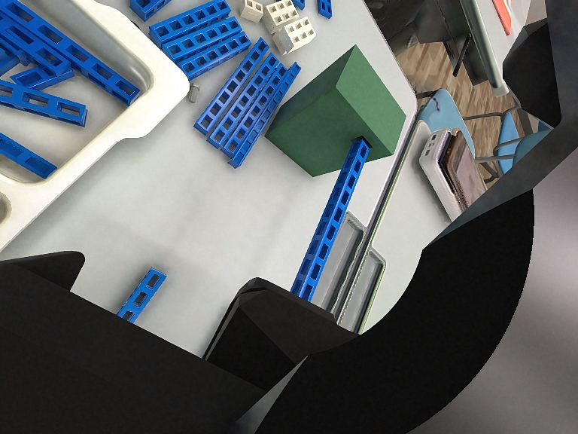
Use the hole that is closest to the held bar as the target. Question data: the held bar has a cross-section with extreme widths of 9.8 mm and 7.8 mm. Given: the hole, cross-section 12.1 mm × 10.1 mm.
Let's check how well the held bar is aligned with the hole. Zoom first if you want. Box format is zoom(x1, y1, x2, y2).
zoom(300, 100, 400, 200)
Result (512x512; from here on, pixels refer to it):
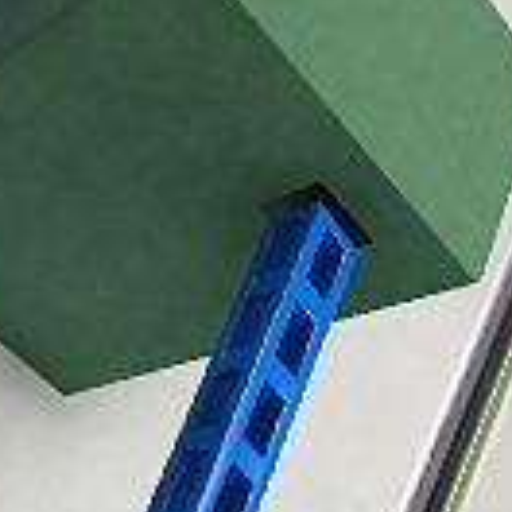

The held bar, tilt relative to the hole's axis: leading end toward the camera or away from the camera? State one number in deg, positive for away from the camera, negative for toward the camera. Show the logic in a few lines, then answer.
Leading end at (314, 233)
30 mm back along its center line: (235, 428)
If it were straight, that would be at (238, 429)
The difference has a component of 0.0 px away from the camera
At about 4.31 px/mm, that's 0.0 / 4.31 = 0.0 mm
Its tail end leans asin(0.0 / 30) = 0° that way
Answer: 0

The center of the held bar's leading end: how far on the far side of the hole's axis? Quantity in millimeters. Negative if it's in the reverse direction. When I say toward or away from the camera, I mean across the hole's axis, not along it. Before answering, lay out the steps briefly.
Leading end at (314, 233), hole at (315, 224)
Gap along the axis ≈ 3.7 mm
Pushed straight in, it lands at (323, 211)
Its miss has a component of 14.6 px toward the camera
Scale that way ≈ 5.39 px/mm
Offset = 14.6 / 5.39 = 2.7 mm
Answer: -2.7

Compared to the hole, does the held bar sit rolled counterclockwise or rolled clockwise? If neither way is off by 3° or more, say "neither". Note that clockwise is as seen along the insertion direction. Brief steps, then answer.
Across its leading end, its midline runs from (288, 240) to (341, 227)
Matched to the hole, that would run from (289, 242) to (339, 224)
So it's rolled about 6° clockwise
Answer: clockwise

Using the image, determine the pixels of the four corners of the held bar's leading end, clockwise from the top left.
(268, 214), (321, 199), (360, 253), (307, 265)

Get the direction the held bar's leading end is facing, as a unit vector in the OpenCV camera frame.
[0.41, -0.86, 0.29]

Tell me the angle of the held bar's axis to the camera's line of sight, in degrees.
51°

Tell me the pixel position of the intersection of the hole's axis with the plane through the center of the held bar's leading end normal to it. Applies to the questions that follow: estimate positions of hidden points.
(306, 246)
